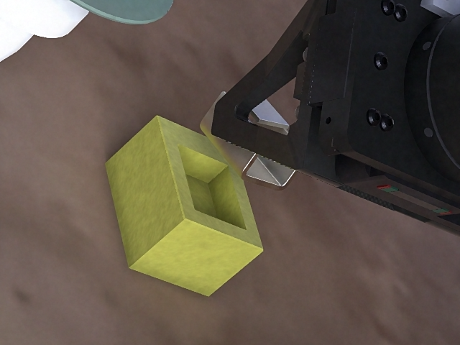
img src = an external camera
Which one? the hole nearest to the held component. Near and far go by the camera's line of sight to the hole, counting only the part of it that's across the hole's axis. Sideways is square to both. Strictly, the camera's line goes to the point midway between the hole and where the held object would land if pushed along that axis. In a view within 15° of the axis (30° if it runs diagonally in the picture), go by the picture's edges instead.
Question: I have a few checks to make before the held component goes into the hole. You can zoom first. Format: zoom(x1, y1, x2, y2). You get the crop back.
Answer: zoom(150, 90, 350, 290)
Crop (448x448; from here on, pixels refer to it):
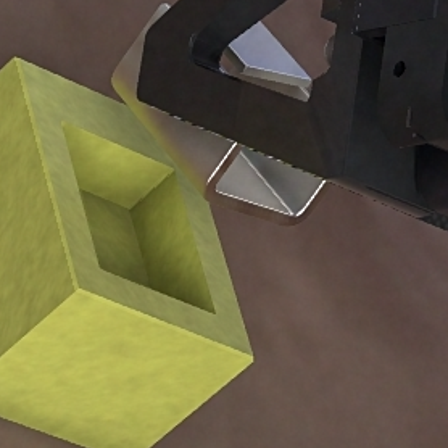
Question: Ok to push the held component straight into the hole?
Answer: No. Tilt the held component's tail end 12.3° toward the bottom of the picture and 10.9° to the near side, pivoting on its leading end. Roll it 7.6° clockwise, as seen from its tail end. Shift the held component 0.5 mm toward the bottom of the picture. Then guide it straight in.
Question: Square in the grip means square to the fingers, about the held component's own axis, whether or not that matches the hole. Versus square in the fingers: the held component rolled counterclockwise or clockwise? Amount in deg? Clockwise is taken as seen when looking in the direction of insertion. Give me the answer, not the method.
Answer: Counterclockwise, 6.9°
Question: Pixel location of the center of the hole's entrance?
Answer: (138, 217)
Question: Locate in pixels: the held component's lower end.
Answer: (200, 158)
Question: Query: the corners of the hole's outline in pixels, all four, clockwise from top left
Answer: (60, 119), (174, 168), (216, 315), (99, 268)
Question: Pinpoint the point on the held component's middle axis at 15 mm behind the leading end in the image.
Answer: (250, 88)
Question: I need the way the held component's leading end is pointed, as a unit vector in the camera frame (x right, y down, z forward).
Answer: [-0.56, 0.77, 0.29]
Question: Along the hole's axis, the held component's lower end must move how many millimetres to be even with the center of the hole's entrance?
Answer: 16.5 mm
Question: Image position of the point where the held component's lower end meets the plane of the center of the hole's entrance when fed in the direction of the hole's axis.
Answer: (135, 215)
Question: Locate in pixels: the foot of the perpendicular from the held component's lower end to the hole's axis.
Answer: (202, 160)
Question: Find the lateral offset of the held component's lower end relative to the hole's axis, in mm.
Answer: 0.6 mm
